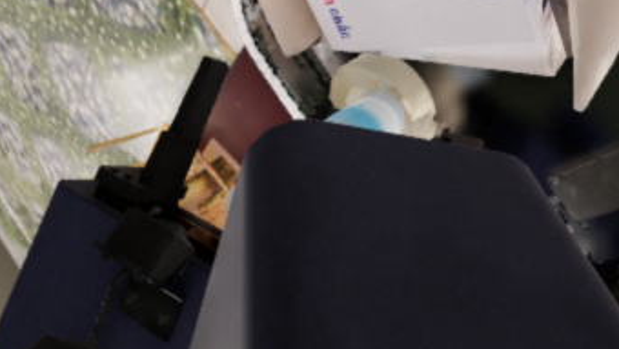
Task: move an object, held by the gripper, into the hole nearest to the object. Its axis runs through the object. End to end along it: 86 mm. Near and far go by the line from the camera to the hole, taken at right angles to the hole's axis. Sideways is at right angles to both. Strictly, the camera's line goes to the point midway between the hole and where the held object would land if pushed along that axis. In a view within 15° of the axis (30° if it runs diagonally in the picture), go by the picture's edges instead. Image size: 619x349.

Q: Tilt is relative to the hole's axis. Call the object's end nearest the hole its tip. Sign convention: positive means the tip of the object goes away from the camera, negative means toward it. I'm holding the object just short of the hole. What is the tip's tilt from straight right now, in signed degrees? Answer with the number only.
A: 18.2

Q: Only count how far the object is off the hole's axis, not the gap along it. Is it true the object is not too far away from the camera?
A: Yes

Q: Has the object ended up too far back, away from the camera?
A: No
